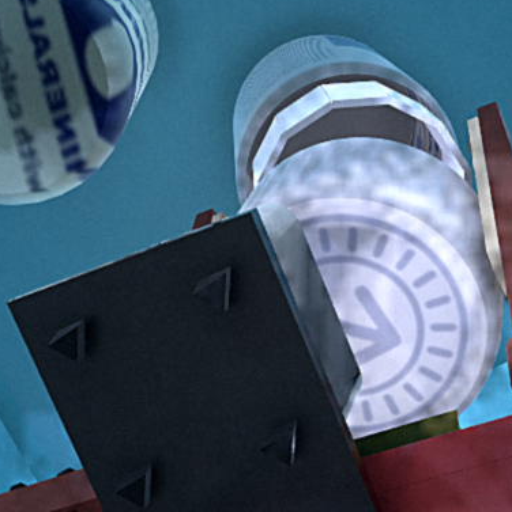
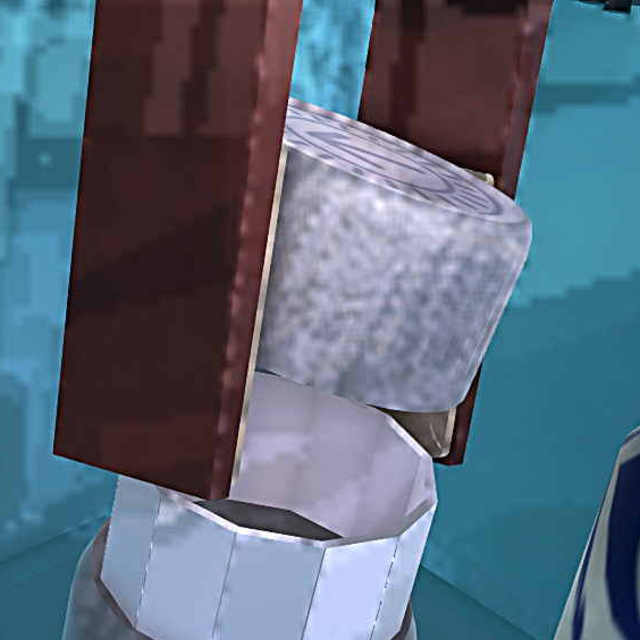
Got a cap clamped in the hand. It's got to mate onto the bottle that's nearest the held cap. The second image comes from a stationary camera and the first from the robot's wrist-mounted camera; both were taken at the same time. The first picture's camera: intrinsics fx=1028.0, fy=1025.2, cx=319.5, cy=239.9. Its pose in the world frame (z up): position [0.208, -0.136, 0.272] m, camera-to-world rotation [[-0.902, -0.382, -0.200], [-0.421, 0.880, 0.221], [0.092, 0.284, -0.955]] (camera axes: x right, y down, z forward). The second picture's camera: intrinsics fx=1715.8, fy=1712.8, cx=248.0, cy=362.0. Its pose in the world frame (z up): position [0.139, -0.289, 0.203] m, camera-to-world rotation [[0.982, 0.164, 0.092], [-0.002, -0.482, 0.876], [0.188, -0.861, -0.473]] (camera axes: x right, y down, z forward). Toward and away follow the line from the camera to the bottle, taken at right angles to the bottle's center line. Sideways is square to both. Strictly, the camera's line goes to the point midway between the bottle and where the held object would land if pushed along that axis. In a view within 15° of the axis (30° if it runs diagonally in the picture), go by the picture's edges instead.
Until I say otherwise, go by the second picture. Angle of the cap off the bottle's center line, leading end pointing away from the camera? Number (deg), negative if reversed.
-12
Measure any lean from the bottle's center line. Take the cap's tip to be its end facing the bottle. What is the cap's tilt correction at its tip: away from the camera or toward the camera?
The tip needs 12° away from the camera.
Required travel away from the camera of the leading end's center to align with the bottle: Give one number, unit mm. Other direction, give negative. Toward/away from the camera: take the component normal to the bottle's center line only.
-7.1
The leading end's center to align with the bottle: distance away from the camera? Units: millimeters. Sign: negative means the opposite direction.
-7.1
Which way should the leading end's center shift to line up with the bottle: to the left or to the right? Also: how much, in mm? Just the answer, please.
2.3 mm right
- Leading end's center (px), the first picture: (365, 268)
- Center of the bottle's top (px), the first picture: (365, 206)
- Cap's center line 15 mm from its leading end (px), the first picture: (354, 304)
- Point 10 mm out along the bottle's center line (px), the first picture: (373, 221)
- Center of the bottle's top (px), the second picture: (282, 451)
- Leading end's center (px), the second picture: (293, 325)
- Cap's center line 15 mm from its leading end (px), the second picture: (338, 217)
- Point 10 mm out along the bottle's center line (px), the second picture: (298, 384)
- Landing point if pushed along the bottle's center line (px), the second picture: (271, 420)
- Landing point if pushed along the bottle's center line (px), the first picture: (354, 244)
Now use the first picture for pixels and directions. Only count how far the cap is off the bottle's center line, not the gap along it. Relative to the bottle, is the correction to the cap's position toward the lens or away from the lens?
Toward the lens
